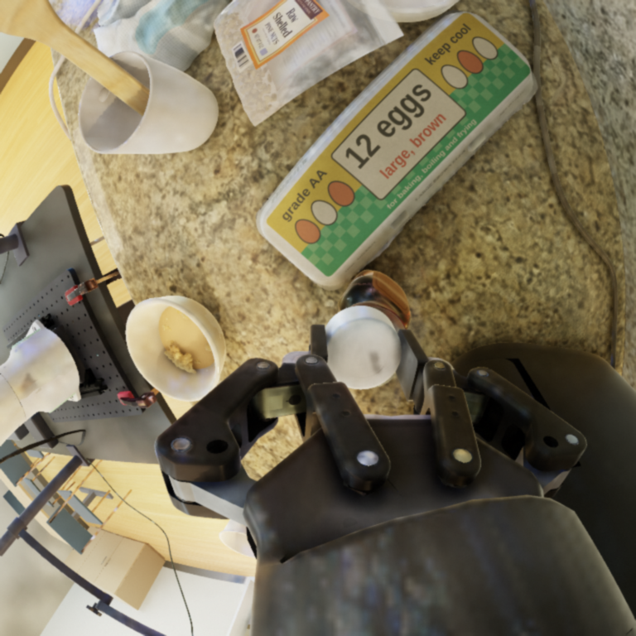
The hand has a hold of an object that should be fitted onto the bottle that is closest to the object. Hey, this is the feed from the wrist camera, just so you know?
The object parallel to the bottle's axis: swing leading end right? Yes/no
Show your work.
Leading end at x=359, y=341
10 mm back along its center line: x=361, y=348
If it were straight, that would be at x=357, y=350
The difference has a component of 3.5 px right
At about 1.93 px/mm, that's 3.5 / 1.93 = 1.8 mm
Its tail end leans asin(1.8 / 10) = 10° that way, so its leading end points left
=> yes
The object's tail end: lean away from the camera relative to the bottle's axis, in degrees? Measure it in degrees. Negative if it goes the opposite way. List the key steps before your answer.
Leading end at x=359, y=341
10 mm back along its center line: x=361, y=348
If it were straight, that would be at x=357, y=350
The difference has a component of 2.0 px closer to the camera
At about 1.69 px/mm, that's 2.0 / 1.69 = 1.2 mm
Its tail end leans asin(1.2 / 10) = 7° that way, so its leading end points farther from the camera
=> -7
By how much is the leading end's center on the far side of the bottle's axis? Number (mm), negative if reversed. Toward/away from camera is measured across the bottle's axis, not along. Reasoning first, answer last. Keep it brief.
Leading end at x=359, y=341, bottle at x=369, y=364
Gap along the axis ≈ 15.7 mm
Pushed straight on, it lands at x=361, y=329
Its miss has a component of 33.6 px closer to the camera
Scale that way ≈ 1.46 px/mm
Offset = 33.6 / 1.46 = 23.0 mm
=> -23.0
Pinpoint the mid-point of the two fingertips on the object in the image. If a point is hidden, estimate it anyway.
x=359, y=342
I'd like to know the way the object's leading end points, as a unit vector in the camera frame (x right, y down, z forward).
[0.00, -0.29, 0.96]
